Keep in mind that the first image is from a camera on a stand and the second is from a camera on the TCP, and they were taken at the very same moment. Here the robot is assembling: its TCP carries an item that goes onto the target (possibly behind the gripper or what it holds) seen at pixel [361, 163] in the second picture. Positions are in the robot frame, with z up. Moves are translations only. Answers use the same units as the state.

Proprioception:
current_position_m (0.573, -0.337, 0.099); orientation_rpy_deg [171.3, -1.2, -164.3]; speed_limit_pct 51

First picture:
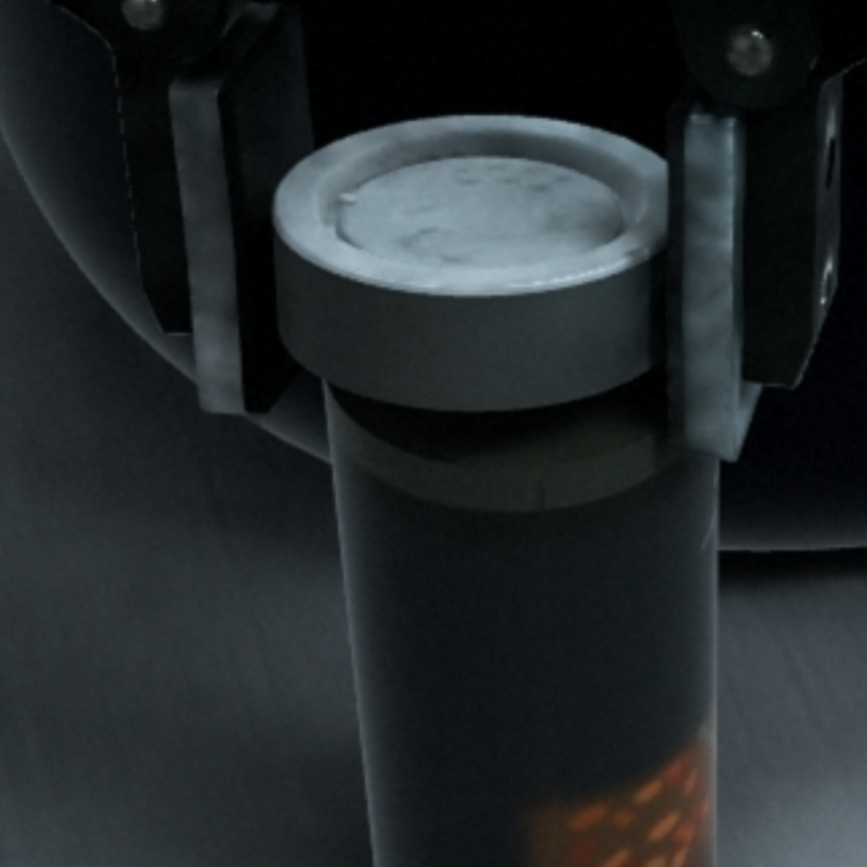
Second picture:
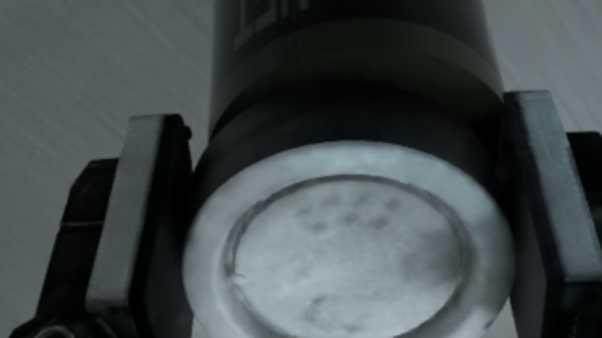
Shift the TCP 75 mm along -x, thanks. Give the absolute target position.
(0.498, -0.337, 0.099)

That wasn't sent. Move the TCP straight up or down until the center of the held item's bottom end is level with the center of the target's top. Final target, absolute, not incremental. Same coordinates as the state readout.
(0.573, -0.337, 0.094)

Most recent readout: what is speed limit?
51%
